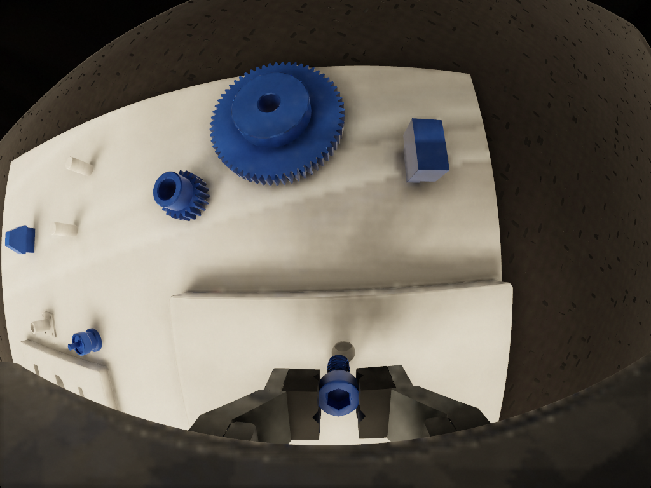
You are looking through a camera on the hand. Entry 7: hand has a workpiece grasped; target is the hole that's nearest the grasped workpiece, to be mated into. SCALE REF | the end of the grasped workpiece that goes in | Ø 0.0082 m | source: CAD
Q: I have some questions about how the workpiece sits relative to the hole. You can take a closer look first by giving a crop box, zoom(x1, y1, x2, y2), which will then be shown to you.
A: zoom(300, 310, 400, 410)
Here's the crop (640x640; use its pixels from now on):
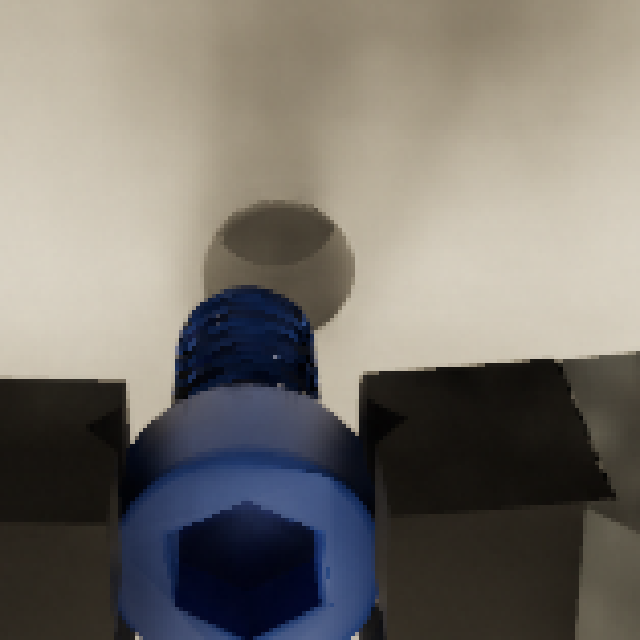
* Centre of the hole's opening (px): (279, 271)
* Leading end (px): (246, 345)
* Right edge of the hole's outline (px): (353, 267)
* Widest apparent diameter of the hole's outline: 148 px
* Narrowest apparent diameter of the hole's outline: 136 px
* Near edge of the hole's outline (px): (276, 201)
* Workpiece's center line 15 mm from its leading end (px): (246, 450)
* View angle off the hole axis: 19 degrees
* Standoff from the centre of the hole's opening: 1.8 mm
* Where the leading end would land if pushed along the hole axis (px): (245, 334)
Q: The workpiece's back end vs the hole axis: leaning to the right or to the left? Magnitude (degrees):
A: 0 degrees
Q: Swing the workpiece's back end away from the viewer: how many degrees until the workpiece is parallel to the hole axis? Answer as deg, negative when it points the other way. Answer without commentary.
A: -1
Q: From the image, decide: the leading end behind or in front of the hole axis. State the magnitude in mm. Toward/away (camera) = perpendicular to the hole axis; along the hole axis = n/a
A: 4.1 mm behind
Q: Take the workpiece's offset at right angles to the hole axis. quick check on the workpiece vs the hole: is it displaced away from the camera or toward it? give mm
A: away from the camera, 4.1 mm
